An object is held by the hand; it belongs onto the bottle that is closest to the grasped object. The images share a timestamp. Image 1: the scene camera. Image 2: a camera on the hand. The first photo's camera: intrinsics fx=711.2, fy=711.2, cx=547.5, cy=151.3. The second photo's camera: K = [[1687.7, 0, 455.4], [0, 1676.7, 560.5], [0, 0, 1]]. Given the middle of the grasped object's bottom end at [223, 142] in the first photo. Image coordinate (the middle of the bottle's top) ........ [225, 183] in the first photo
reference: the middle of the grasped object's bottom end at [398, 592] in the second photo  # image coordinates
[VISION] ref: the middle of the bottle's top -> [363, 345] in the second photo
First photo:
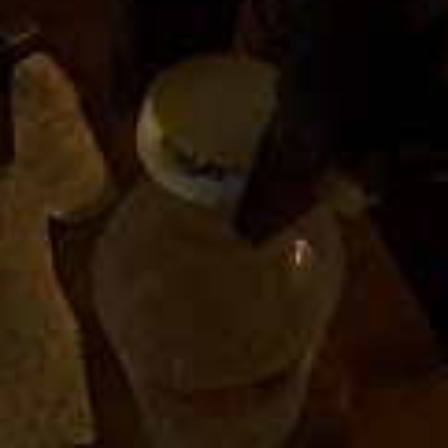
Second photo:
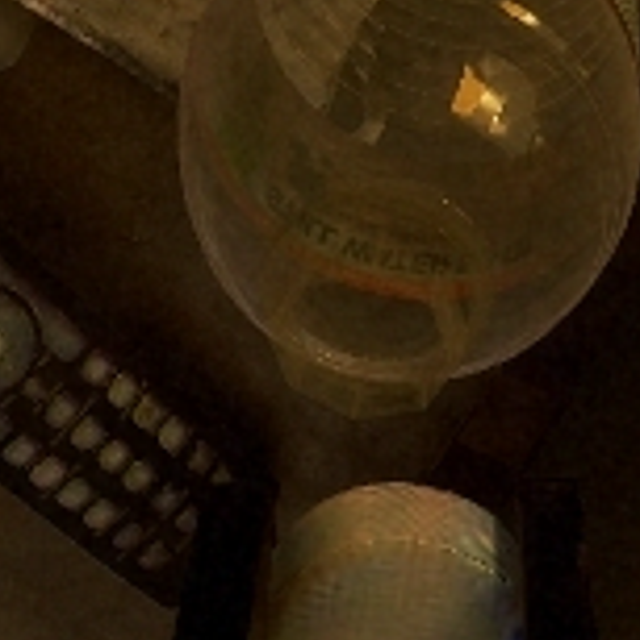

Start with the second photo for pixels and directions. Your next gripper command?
Tilt the object's rear end 5 deg left and 9 deg away from the camera, pivoting on its leading end. Move the object 9.7 mm left and 5.6 mm toward the camera. Then push it straight on.
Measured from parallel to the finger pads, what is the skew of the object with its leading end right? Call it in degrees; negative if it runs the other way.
0
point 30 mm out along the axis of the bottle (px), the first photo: [225, 108]
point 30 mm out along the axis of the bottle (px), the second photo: [324, 512]
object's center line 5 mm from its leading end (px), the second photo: [398, 620]
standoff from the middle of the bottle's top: 34.3 mm
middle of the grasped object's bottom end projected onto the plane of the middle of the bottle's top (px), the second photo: [433, 396]
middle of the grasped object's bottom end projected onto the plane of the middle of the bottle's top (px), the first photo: [223, 225]
